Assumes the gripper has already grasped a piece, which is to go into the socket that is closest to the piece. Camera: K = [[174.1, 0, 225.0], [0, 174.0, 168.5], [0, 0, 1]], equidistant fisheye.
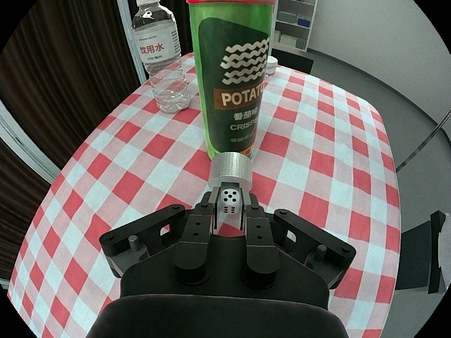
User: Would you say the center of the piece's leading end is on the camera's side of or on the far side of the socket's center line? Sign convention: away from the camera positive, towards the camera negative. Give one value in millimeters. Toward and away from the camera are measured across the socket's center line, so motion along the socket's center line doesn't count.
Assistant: -1.7

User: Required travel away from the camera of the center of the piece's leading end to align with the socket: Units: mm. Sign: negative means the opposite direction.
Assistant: 1.7
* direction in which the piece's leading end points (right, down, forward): [0.06, -0.74, 0.67]
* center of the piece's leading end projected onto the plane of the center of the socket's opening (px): [230, 186]
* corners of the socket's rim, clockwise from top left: [219, 181], [240, 182], [239, 191], [220, 190]
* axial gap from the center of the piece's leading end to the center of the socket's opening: 8.0 mm
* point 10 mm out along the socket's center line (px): [229, 196]

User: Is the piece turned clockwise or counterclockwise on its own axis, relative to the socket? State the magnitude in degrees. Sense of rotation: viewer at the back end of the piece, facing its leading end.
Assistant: counterclockwise, 0.3°

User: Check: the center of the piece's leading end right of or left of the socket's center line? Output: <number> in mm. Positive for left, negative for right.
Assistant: -0.7
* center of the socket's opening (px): [230, 186]
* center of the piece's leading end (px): [230, 193]
